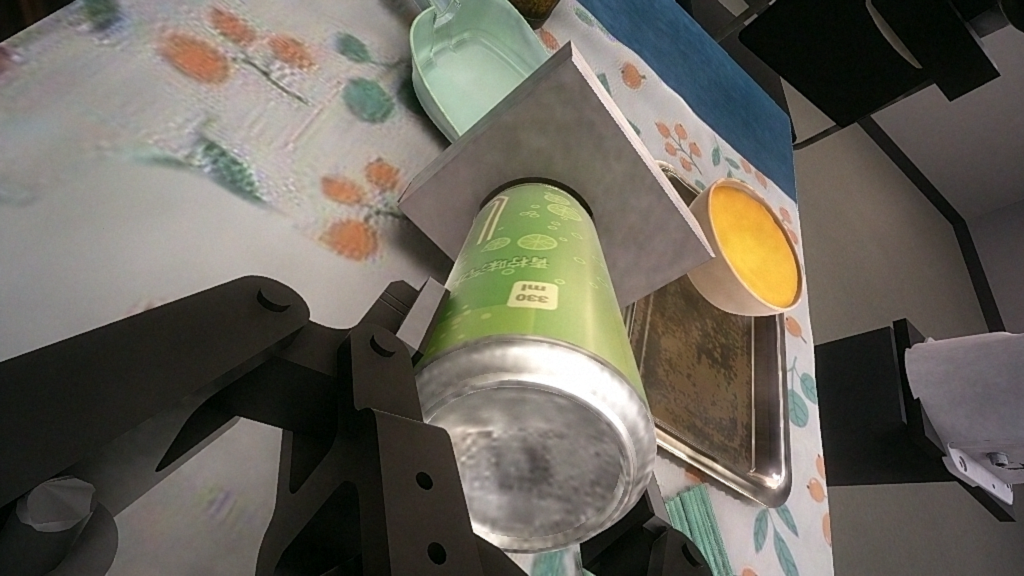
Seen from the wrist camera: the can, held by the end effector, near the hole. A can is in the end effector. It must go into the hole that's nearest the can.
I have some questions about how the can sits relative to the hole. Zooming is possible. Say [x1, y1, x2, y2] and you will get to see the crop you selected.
[320, 16, 880, 576]
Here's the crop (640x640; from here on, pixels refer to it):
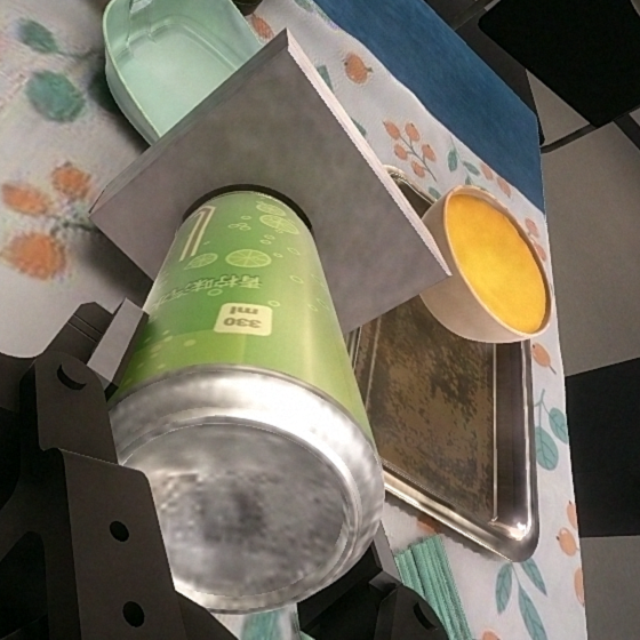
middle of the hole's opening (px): (244, 251)
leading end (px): (243, 257)
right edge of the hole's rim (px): (315, 256)
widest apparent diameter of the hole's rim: 142 px
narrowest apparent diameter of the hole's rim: 125 px
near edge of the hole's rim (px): (249, 184)
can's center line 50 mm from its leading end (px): (240, 305)
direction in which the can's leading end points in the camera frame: [0.06, -0.41, 0.91]
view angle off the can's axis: 18.6 deg
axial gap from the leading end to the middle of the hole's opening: 5.7 mm
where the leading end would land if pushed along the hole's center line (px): (244, 250)
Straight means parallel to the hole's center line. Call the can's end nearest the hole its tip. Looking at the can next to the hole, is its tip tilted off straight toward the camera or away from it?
Its tip is tilted off away from the camera.
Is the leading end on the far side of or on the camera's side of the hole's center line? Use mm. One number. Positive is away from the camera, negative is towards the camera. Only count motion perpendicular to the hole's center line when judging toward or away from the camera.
-0.2
